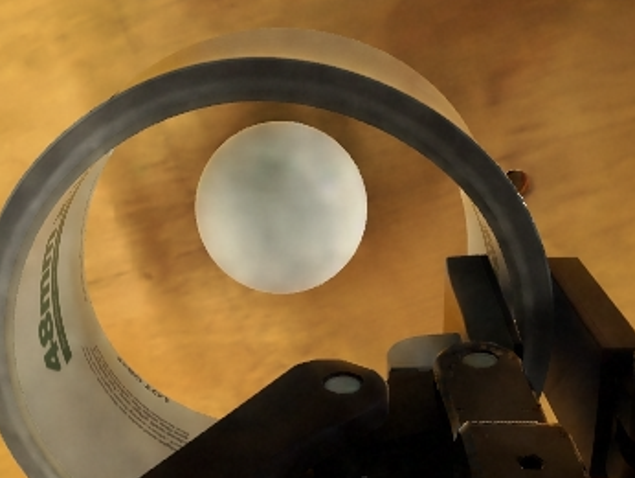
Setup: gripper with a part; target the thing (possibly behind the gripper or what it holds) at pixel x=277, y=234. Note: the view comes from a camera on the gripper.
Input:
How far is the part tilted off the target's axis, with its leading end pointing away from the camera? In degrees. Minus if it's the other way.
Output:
2

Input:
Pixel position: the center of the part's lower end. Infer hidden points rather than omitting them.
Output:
[273, 253]

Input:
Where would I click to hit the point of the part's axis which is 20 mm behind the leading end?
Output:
[267, 285]

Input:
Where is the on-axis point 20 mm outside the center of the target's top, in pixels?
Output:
[272, 266]

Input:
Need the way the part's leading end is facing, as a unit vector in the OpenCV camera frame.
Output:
[-0.01, -0.35, 0.94]

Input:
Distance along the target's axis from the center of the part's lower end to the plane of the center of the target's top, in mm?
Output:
11 mm

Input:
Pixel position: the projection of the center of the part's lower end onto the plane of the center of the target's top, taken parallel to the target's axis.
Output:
[276, 235]

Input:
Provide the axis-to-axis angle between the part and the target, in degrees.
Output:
2 deg
